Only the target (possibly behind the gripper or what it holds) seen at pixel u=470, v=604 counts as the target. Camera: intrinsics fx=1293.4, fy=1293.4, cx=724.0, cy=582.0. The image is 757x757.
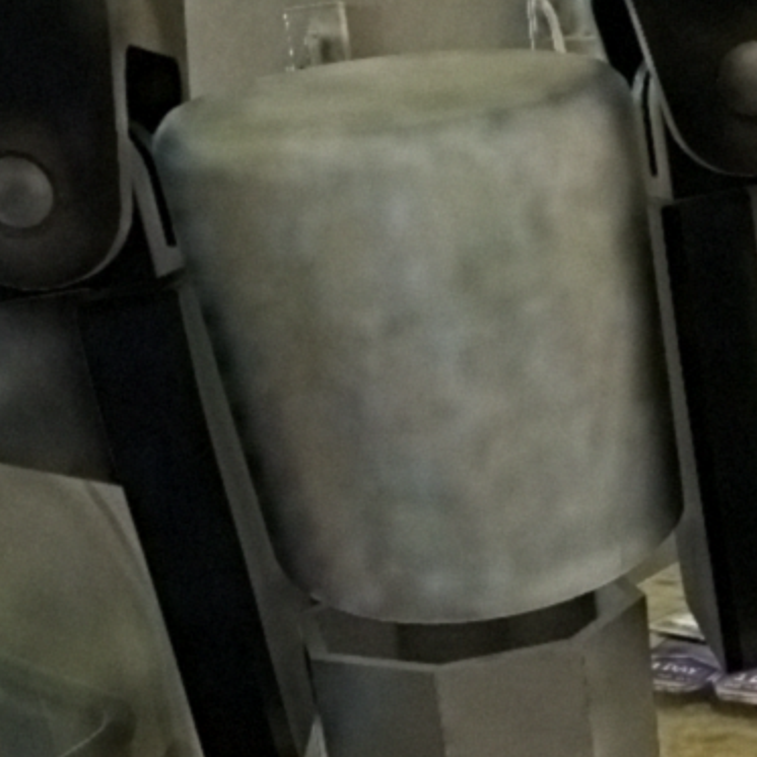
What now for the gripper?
Tilt the grasped cap's top 4 degrees to the right and 12 degrees further from the camera, pivoting on its lower end. Shift the grasped cap 2.3 mm to the left and 3.1 mm nearer to the camera. Then push it straight on.
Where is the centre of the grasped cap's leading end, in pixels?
(488, 525)
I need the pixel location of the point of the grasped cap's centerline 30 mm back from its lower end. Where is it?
(418, 176)
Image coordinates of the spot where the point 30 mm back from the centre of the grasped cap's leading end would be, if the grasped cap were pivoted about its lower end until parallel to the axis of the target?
(443, 164)
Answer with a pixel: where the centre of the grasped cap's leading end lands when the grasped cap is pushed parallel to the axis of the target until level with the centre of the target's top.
(496, 590)
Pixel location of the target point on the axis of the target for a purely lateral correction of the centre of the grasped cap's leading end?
(461, 538)
